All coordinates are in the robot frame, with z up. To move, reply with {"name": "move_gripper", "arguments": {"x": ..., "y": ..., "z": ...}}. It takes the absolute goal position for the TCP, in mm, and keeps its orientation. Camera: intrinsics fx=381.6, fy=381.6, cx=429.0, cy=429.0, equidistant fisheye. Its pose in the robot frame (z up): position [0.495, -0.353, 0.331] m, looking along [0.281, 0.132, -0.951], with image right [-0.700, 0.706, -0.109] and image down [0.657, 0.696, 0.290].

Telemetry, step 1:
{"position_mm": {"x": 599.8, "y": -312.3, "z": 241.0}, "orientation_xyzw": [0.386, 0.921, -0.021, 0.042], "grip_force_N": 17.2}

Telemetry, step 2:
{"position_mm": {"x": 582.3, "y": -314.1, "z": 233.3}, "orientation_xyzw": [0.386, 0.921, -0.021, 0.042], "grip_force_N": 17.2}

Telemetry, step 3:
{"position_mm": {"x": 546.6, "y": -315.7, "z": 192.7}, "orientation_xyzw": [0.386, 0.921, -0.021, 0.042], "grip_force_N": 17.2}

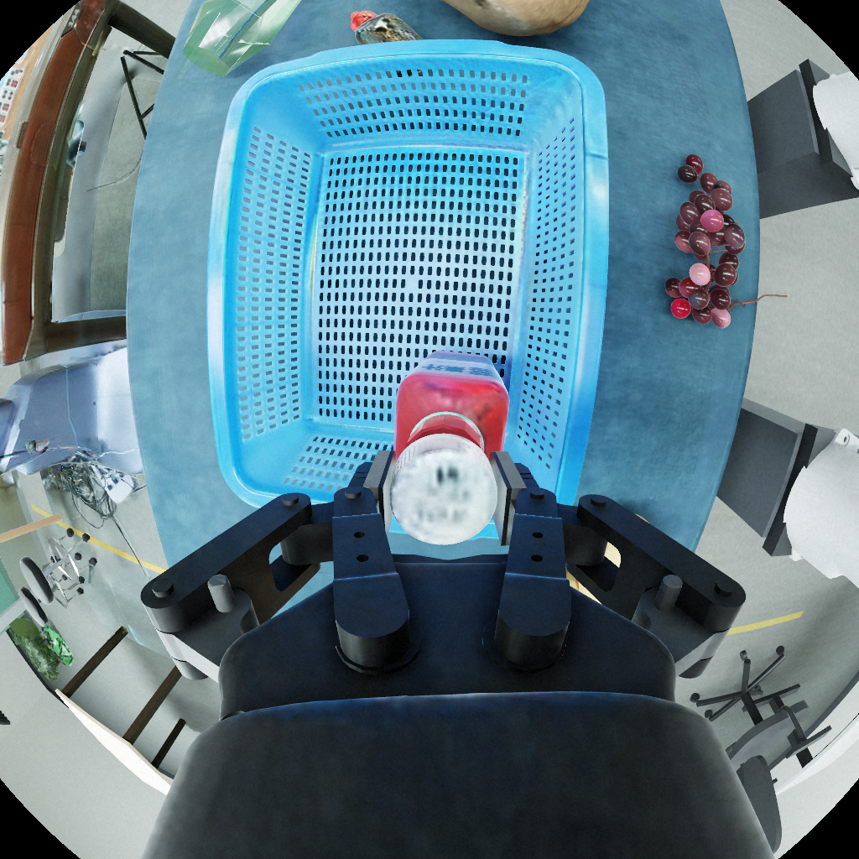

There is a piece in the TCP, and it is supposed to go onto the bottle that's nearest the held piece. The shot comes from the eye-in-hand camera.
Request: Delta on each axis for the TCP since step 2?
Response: {"x": -35.7, "y": -1.6, "z": -40.6}
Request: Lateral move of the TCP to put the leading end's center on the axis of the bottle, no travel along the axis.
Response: {"name": "move_gripper", "arguments": {"x": 544.0, "y": -319.0, "z": 192.7}}
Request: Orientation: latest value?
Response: [0.386, 0.921, -0.021, 0.042]
